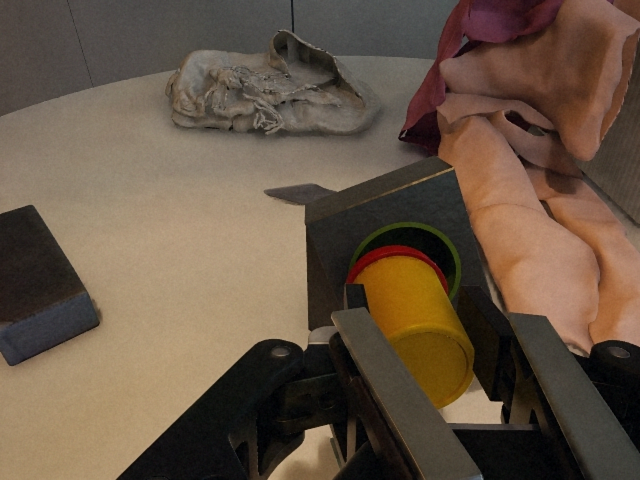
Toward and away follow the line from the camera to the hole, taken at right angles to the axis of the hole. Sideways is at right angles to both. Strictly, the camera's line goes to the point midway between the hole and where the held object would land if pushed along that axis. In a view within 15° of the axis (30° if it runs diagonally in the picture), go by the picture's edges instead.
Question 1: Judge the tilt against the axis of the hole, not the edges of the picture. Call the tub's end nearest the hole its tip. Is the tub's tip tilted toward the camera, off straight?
Yes.
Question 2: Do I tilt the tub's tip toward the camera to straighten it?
No.
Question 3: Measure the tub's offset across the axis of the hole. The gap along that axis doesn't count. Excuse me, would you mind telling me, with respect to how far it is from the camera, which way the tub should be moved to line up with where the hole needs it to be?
Nearer the camera
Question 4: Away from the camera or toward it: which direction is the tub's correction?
Toward the camera.
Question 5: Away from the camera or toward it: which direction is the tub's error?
Away from the camera.
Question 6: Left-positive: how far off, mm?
7.1 mm
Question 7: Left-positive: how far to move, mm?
-7.1 mm
